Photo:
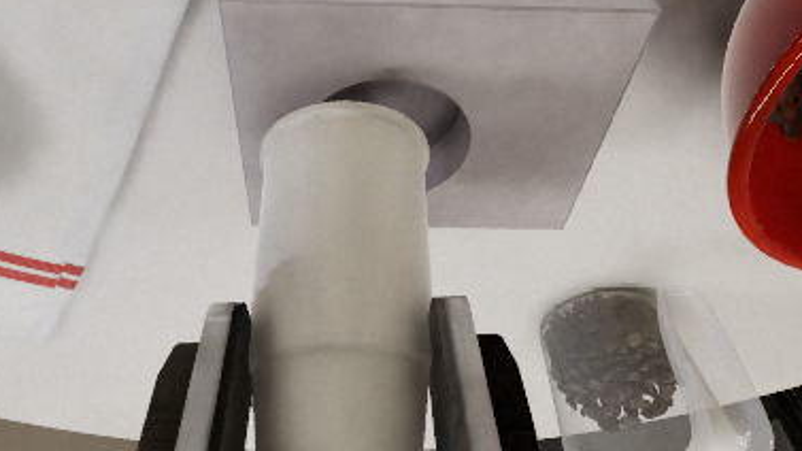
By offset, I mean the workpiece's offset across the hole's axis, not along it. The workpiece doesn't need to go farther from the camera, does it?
Yes, it does.
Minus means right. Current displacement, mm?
11.8 mm
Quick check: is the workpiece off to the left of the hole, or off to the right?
It's off to the left.
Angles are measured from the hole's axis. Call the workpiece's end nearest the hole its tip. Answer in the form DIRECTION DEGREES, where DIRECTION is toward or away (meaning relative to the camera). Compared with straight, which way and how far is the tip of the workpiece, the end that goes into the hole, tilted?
toward 8
